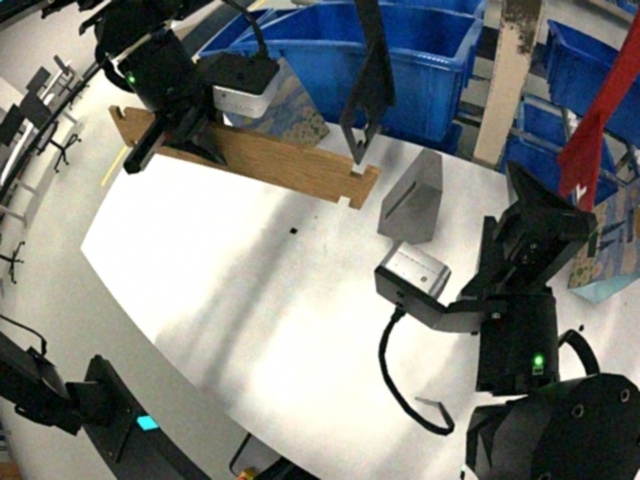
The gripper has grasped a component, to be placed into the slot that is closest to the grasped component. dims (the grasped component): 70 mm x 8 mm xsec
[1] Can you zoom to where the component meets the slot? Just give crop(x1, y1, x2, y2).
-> crop(190, 20, 470, 300)
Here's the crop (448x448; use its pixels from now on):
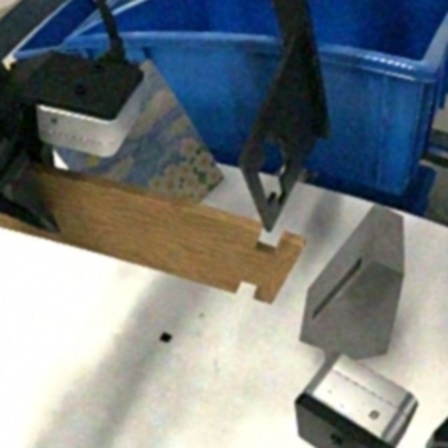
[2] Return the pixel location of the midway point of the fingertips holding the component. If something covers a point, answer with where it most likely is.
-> [55, 226]
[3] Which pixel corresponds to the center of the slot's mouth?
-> [335, 290]
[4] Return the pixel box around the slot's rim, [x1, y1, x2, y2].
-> [312, 257, 361, 319]
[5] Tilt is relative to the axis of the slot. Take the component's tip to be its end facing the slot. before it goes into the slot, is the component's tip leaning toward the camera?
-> yes
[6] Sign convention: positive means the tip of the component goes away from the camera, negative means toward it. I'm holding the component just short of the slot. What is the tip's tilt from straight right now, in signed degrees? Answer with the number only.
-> -3
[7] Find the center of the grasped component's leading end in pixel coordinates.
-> [287, 274]
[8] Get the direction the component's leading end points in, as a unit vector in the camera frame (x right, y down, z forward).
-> [0.96, 0.29, 0.04]
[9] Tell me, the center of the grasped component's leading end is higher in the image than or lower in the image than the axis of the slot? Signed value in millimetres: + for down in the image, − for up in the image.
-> 1.1
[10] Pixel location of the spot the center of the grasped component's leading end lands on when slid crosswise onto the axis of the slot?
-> [288, 272]
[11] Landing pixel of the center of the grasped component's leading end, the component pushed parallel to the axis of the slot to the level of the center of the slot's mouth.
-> [334, 292]
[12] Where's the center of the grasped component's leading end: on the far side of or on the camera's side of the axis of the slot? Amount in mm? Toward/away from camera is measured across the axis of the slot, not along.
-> Unclear from this view: probably between 10.0 mm to the camera's side and 4.0 mm to the far side. A closer look or another angle would help.
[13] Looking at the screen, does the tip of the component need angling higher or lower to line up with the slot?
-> Lower
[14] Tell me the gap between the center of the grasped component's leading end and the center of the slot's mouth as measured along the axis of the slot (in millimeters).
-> 32.9 mm
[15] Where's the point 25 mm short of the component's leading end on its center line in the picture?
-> [250, 262]
